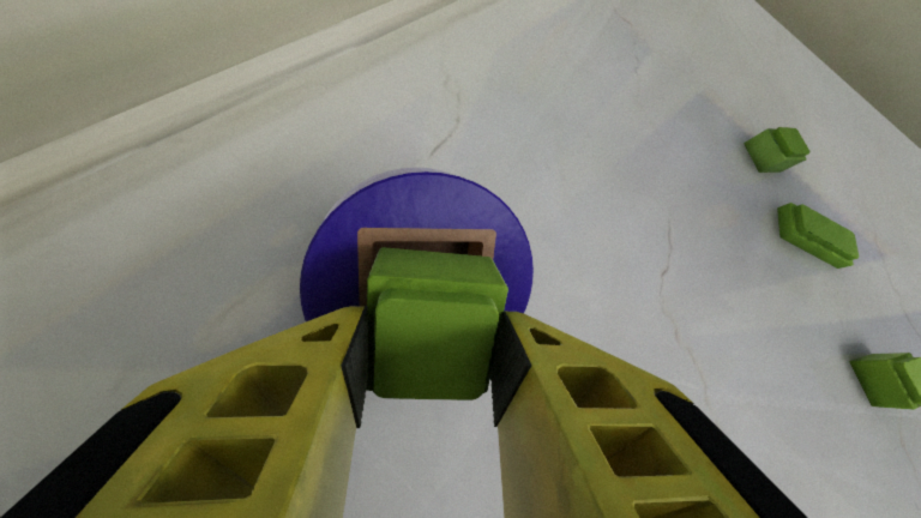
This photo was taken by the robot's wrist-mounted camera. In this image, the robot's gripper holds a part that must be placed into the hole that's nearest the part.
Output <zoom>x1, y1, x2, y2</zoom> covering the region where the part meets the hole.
<zoom>260, 190, 490, 420</zoom>
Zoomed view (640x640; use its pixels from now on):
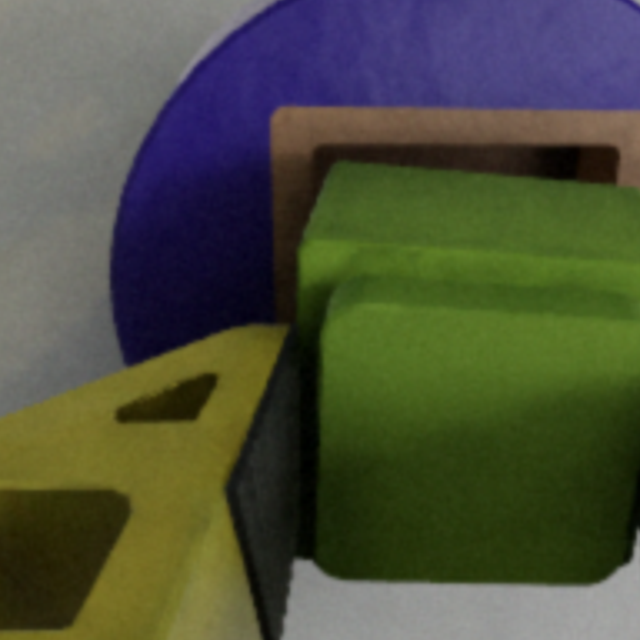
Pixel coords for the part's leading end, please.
(476, 313)
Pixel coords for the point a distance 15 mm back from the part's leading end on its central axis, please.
(480, 393)
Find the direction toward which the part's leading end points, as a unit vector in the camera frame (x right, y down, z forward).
[-0.10, -0.36, 0.93]
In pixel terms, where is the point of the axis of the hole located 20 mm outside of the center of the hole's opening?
(503, 379)
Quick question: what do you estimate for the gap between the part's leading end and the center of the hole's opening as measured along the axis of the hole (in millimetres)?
6.1
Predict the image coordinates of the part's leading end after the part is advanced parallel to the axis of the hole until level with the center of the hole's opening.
(467, 288)
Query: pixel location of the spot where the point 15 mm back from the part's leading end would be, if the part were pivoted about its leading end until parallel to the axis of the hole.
(507, 388)
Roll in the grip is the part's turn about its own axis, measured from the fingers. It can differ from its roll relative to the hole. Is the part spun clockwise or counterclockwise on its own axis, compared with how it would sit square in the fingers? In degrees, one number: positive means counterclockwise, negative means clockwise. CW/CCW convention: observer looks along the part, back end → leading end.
-1
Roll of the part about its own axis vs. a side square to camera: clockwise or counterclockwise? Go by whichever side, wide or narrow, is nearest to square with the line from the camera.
Clockwise
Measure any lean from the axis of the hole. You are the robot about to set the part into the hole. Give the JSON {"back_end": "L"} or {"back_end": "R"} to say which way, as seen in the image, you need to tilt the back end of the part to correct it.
{"back_end": "R"}
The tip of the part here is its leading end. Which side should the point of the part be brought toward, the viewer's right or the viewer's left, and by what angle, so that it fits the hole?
The viewer's left, 9°
